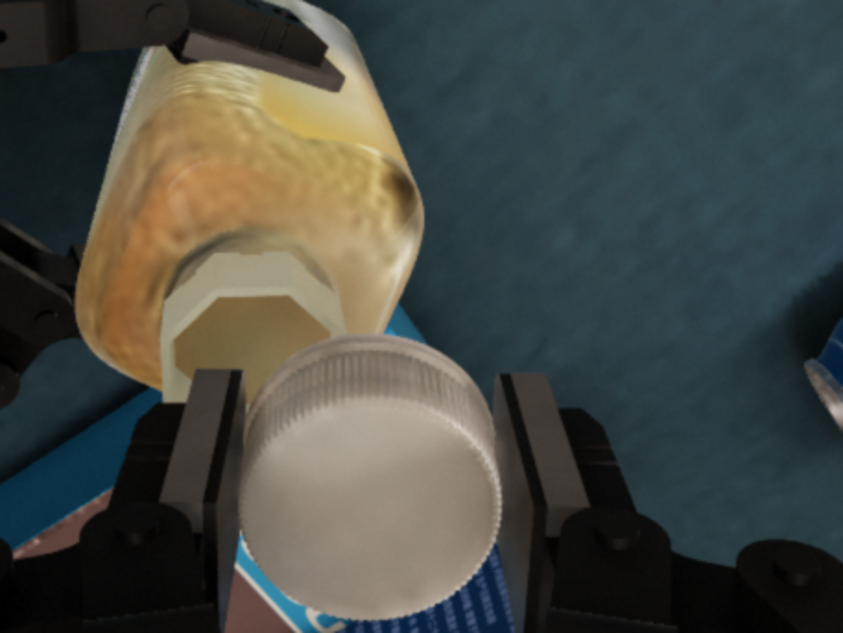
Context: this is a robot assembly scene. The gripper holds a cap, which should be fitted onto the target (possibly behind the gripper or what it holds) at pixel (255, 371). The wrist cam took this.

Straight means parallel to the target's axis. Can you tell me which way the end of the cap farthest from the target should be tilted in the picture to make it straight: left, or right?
Right

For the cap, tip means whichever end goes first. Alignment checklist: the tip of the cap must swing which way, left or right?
left

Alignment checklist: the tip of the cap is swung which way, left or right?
right

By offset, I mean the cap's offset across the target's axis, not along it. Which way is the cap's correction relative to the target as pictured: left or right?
Left

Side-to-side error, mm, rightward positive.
15.3 mm

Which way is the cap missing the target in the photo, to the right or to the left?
It's missing it to the right.

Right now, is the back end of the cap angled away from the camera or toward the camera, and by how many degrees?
Toward the camera, 2 degrees

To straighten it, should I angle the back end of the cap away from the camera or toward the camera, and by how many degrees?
Away from the camera, 2 degrees

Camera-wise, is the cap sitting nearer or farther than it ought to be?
farther

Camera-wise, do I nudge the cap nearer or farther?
nearer

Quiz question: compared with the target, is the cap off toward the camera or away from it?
Away from it
